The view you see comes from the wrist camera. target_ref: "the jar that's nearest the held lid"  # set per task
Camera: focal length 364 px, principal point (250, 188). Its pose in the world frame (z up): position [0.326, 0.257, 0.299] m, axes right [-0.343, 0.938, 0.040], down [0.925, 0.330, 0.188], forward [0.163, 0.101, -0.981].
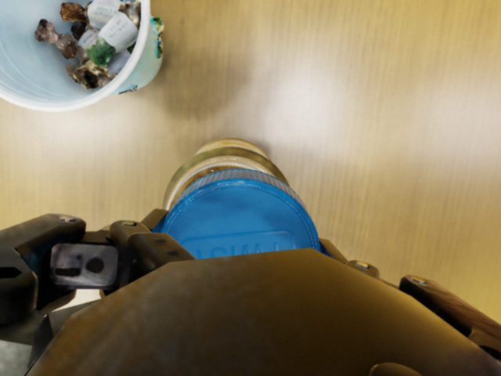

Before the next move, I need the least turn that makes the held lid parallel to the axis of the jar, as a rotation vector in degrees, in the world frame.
[0, -3, 0]
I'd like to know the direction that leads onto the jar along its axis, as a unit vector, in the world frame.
[0.00, 0.00, -1.00]
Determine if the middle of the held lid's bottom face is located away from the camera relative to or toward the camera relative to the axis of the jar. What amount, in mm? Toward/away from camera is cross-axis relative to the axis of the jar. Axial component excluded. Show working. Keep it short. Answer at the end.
Leading end at (239, 242), jar at (228, 225)
Gap along the axis ≈ 9.7 mm
Pushed straight on, it lands at (238, 236)
Its miss has a component of 10.9 px away from the camera
Scale that way ≈ 1.9 px/mm
Offset = 10.9 / 1.9 = 5.7 mm
=> away, 5.7 mm
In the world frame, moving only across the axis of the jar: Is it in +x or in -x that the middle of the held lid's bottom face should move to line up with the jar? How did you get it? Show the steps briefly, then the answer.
Move right ≈ -5.5 mm, along [-0.32, 0.95, 0.00]
Move away from the camera ≈ -5.7 mm, along [0.95, 0.32, 0.00]
x: -5.5 × -0.32 + -5.7 × 0.95 = -3.7 mm
=> -x
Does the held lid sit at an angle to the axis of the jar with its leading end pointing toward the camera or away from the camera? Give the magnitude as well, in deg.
toward, 3°
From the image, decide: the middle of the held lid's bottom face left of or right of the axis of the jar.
right
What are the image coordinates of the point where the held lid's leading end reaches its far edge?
(237, 309)
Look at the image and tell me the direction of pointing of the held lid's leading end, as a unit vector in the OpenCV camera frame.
[-0.02, -0.24, 0.97]
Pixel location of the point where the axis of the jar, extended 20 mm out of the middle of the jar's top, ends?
(227, 237)
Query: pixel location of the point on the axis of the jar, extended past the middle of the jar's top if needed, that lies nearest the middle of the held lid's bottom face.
(227, 230)
